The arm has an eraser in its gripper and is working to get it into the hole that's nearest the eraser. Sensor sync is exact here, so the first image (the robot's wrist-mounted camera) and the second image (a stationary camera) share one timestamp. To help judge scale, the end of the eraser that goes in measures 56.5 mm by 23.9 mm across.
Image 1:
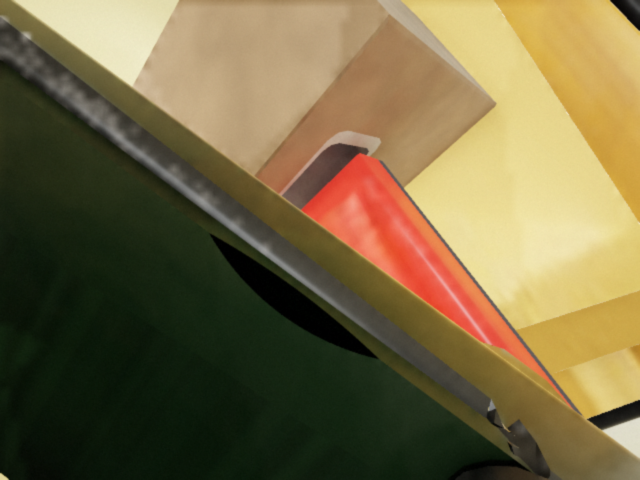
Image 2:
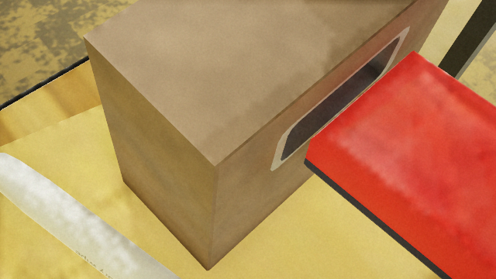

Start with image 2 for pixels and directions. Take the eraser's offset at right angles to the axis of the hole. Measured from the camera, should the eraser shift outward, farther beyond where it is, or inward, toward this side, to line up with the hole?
Inward

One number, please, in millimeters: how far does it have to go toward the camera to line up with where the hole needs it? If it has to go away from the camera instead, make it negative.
+2.5 mm

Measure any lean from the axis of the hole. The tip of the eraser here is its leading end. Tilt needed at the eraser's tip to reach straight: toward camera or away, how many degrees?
Toward, 3°

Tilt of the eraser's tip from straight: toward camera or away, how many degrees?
Away, 3°

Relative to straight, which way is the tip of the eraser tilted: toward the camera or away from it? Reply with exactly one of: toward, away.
away

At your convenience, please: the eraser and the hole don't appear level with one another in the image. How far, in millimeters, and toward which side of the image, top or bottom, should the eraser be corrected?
Toward the bottom, 2.0 mm

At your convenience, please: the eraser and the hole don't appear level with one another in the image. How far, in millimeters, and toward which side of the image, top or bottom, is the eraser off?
Toward the top, 2.0 mm

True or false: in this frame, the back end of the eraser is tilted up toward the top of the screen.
True

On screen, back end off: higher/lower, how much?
Higher, 4°

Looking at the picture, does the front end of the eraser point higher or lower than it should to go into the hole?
lower
